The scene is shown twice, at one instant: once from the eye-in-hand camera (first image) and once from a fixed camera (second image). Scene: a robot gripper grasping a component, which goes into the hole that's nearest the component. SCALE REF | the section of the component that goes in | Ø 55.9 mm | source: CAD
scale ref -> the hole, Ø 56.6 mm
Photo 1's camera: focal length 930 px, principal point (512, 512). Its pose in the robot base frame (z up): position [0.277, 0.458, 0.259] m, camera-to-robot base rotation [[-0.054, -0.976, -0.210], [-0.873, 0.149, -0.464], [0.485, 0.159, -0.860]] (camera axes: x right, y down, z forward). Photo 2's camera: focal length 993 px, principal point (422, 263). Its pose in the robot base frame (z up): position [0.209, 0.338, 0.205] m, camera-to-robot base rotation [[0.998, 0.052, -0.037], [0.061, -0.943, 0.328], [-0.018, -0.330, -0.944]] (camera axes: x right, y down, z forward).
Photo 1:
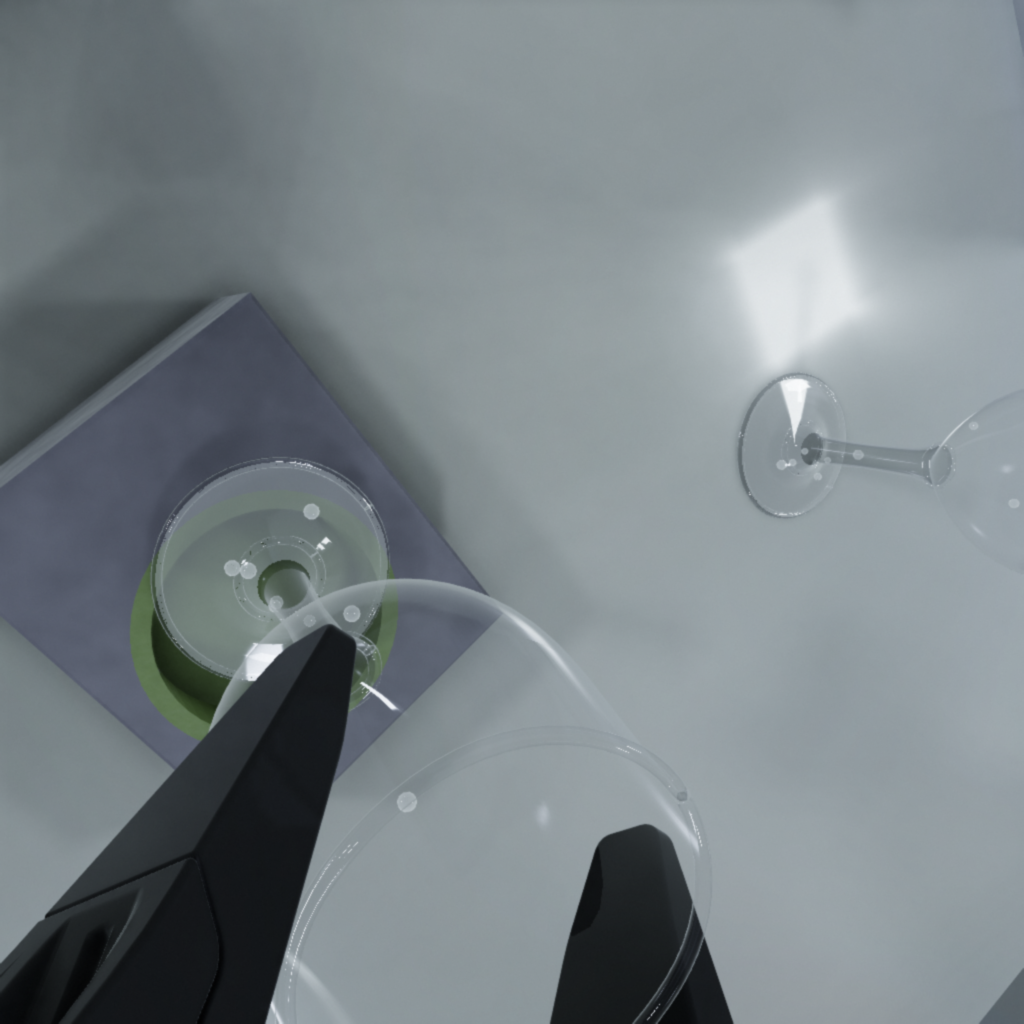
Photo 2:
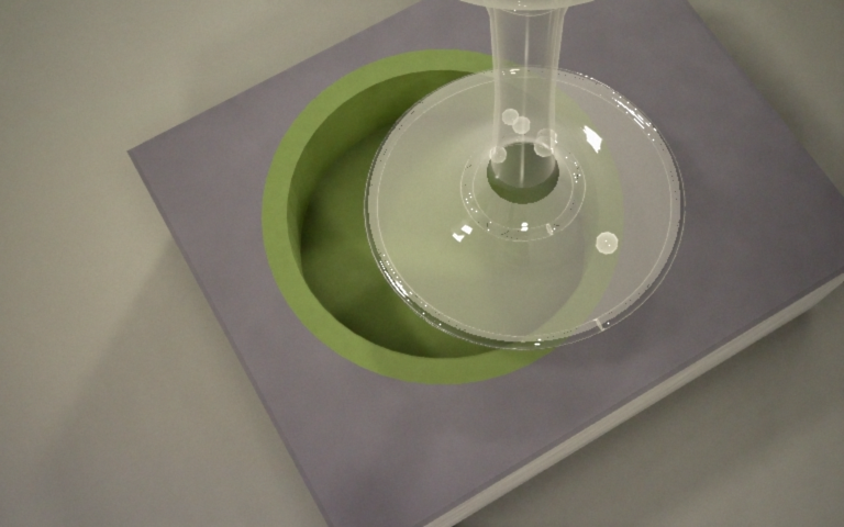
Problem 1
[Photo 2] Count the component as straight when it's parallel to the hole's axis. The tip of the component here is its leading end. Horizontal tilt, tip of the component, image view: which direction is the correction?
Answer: Left
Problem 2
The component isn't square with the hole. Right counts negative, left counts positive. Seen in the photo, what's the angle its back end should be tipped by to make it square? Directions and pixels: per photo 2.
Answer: -5°
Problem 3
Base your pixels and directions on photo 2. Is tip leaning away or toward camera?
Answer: toward
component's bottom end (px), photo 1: (273, 569)
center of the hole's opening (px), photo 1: (273, 622)
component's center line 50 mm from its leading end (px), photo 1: (325, 648)
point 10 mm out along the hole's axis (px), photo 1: (284, 633)
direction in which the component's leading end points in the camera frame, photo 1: [-0.42, -0.25, 0.87]
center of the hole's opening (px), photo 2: (442, 206)
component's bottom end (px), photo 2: (523, 202)
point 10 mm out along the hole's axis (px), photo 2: (442, 184)
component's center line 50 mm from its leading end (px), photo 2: (523, 28)
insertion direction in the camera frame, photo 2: [0.02, 0.33, 0.94]
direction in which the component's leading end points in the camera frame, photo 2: [0.09, 0.40, 0.91]
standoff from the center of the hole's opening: 4.7 mm
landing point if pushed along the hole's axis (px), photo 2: (521, 212)
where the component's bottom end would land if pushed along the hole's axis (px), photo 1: (268, 565)
